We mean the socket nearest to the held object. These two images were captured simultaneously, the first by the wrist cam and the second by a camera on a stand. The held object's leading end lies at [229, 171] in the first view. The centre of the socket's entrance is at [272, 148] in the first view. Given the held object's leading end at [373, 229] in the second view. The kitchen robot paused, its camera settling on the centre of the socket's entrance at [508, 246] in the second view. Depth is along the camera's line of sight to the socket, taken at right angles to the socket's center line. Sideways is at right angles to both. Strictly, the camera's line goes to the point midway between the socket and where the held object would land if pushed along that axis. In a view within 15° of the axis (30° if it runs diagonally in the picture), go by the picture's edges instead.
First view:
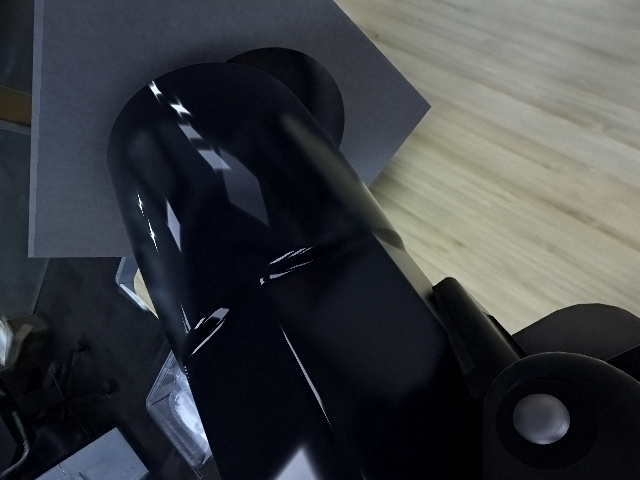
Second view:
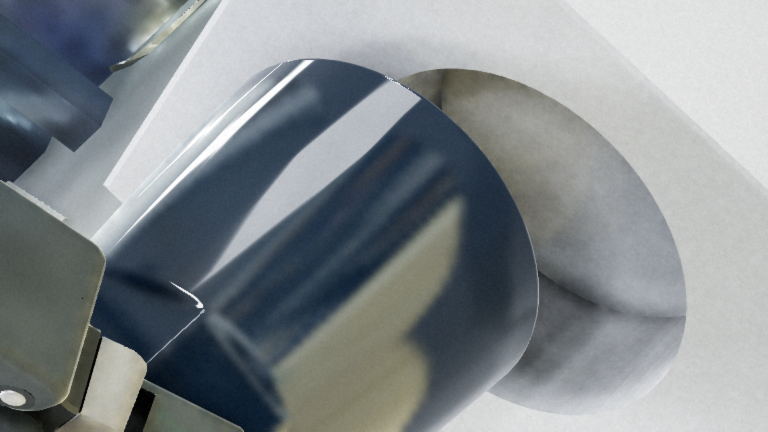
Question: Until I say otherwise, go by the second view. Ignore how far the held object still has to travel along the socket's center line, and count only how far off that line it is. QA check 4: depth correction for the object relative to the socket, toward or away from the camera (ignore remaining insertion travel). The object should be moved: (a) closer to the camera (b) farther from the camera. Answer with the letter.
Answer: a
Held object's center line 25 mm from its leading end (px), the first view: [251, 211]
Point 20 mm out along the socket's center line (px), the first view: [291, 173]
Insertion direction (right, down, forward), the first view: [-0.50, -0.71, 0.50]
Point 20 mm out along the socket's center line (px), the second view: [454, 299]
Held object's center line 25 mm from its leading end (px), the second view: [300, 295]
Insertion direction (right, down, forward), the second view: [0.55, -0.50, 0.67]
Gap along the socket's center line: 11.8 mm
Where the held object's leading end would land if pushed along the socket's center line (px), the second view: [406, 199]
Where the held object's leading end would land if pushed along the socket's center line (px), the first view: [220, 155]
